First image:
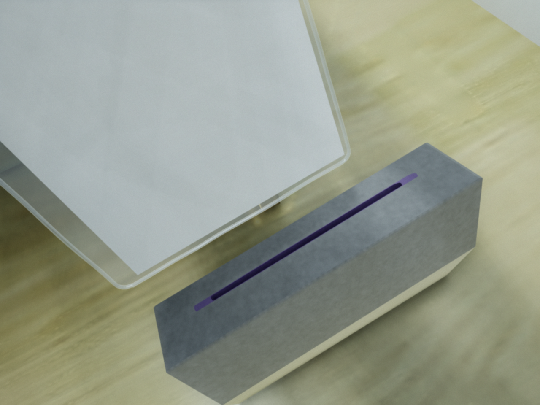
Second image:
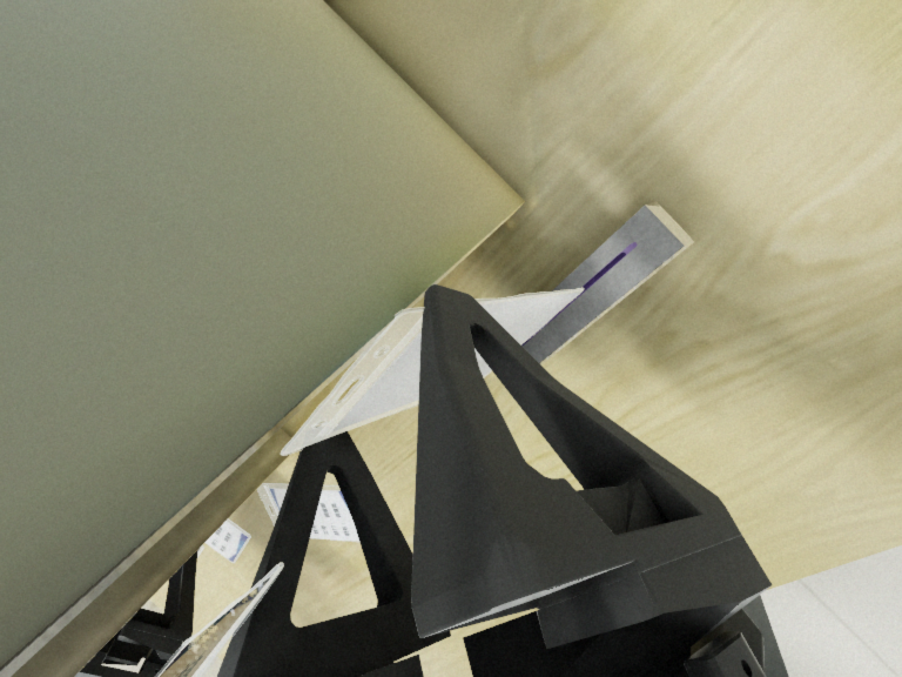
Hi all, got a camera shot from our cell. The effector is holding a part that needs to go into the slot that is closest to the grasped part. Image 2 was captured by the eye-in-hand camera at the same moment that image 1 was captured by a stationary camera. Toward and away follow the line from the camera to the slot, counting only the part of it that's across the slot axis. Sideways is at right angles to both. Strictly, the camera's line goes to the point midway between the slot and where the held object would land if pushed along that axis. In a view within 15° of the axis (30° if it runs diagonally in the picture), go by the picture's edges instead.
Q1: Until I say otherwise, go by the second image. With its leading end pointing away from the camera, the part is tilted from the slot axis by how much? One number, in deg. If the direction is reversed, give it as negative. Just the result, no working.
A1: -1

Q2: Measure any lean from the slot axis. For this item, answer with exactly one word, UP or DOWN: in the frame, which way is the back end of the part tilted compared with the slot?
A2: UP

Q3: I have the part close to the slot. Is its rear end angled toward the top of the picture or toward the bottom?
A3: Top

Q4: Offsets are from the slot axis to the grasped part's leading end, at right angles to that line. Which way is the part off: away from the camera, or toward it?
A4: away

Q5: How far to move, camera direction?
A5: 14.6 mm toward the camera.

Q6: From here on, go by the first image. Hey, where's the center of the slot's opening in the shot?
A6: (307, 239)

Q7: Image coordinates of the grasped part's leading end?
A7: (241, 224)

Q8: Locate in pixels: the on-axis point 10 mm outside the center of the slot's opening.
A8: (299, 222)

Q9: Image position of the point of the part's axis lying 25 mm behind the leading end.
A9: (198, 155)

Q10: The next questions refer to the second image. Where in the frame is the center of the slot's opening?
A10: (566, 304)

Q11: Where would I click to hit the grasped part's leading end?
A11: (528, 338)

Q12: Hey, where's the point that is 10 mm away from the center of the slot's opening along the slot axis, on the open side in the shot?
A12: (559, 307)

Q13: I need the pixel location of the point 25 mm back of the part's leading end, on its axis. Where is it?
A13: (502, 345)

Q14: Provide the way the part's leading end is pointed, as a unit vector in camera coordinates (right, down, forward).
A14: [0.60, -0.14, 0.78]

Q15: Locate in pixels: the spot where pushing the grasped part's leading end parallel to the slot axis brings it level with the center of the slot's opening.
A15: (548, 327)

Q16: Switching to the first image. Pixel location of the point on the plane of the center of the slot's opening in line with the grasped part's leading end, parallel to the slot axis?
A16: (271, 270)

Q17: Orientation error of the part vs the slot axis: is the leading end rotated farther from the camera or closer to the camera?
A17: Closer

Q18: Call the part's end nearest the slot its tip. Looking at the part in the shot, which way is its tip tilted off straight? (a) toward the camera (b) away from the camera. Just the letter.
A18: a
